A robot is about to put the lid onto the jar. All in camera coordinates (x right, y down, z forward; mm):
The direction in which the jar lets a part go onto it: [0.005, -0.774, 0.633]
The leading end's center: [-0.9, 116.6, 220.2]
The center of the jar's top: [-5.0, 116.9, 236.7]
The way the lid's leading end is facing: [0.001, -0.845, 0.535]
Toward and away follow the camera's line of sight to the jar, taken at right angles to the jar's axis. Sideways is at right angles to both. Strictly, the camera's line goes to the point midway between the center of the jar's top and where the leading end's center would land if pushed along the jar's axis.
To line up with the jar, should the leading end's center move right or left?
left
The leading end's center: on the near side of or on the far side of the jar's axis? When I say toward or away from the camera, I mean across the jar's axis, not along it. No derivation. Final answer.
near side
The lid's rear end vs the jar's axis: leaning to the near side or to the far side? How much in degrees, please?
far side, 7 degrees
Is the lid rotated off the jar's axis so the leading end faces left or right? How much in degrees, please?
0 degrees
